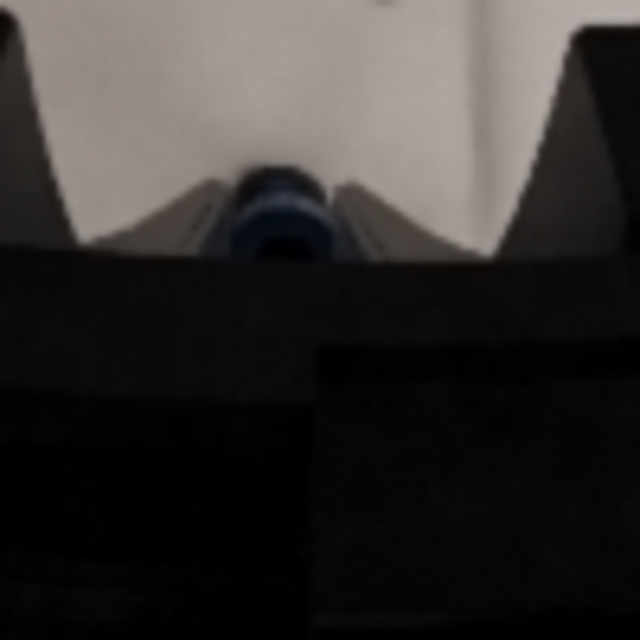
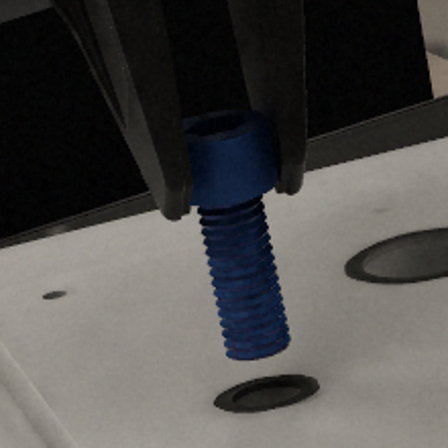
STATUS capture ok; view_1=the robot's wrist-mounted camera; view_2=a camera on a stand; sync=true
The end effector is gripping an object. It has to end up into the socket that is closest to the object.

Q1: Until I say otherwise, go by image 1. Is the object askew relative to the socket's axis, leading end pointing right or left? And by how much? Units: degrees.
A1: 0.9 deg right

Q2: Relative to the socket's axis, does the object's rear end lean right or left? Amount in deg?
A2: 0.9 deg left
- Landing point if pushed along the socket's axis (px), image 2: [267, 397]
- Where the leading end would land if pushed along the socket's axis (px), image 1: [282, 200]
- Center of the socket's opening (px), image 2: [267, 393]
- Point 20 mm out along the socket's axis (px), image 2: [237, 238]
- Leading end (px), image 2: [258, 349]
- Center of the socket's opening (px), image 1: [279, 212]
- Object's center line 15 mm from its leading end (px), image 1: [281, 235]
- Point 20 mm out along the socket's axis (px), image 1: [280, 249]

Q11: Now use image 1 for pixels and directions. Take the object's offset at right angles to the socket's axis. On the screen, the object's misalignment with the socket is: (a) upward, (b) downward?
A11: (a) upward
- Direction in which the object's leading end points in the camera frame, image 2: [0.17, 0.90, 0.40]
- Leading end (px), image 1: [282, 210]

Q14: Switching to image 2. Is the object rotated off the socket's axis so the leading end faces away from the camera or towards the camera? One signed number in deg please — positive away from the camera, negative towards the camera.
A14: 1.0
